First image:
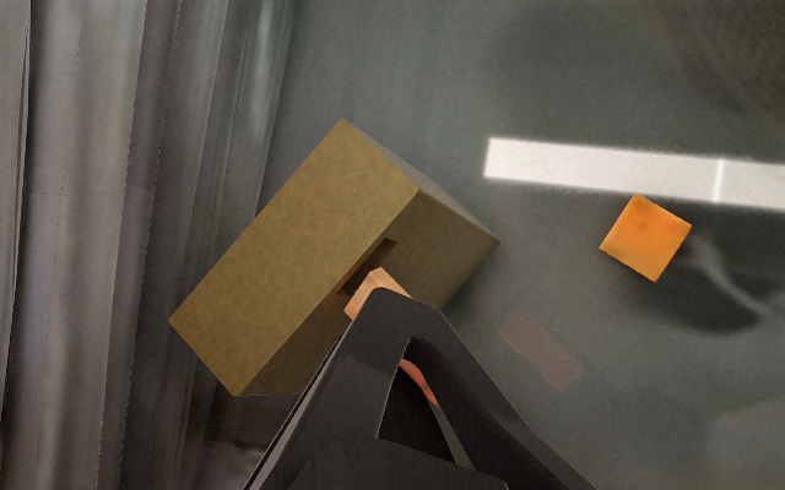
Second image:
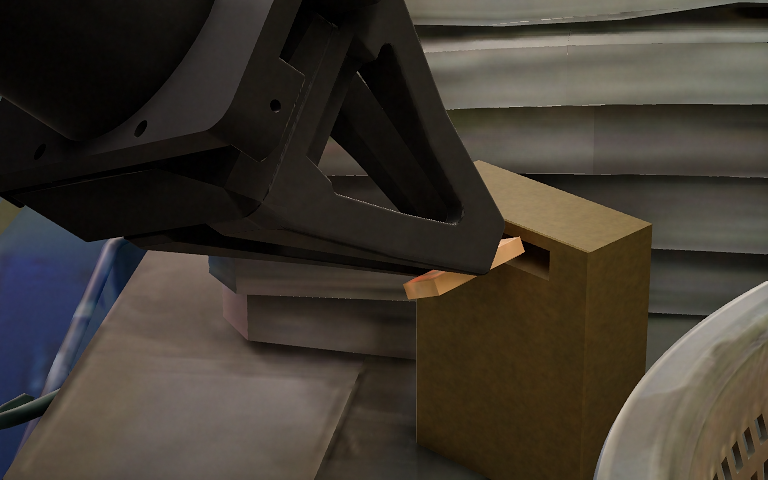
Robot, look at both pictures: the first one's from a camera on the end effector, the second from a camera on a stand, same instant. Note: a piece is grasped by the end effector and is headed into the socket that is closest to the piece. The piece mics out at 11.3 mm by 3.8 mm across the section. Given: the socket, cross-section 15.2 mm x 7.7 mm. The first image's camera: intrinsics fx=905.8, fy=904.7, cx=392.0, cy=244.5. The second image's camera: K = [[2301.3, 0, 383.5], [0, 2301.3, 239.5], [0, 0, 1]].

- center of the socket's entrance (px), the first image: (367,268)
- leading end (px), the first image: (362,288)
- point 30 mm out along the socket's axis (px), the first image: (471,372)
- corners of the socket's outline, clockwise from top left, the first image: (385,237), (398,242), (349,297), (335,294)
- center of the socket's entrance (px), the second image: (525,256)
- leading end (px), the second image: (506,246)
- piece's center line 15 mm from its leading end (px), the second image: (461,269)
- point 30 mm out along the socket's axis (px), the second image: (436,295)
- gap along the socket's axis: 3.0 mm
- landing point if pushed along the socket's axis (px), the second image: (515,243)
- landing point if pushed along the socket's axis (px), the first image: (352,278)

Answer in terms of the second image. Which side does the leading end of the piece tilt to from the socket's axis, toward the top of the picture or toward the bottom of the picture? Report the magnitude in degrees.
2 degrees up

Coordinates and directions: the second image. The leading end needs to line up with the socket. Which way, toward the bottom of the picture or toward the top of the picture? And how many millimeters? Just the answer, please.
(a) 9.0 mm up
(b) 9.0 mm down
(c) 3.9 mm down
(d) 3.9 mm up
c

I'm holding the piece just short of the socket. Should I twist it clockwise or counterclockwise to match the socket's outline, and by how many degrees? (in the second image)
Clockwise, 24 degrees.

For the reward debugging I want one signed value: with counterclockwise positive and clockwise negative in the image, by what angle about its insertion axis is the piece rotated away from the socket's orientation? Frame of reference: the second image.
24°

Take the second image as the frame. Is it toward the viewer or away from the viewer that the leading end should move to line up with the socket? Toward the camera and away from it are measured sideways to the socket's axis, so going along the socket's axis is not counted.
toward

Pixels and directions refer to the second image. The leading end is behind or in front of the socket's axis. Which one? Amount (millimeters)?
1.4 mm behind

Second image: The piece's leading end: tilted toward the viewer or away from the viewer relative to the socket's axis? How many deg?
3 degrees toward

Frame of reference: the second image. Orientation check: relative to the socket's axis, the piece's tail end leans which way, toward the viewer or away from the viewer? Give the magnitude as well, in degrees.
3 degrees away
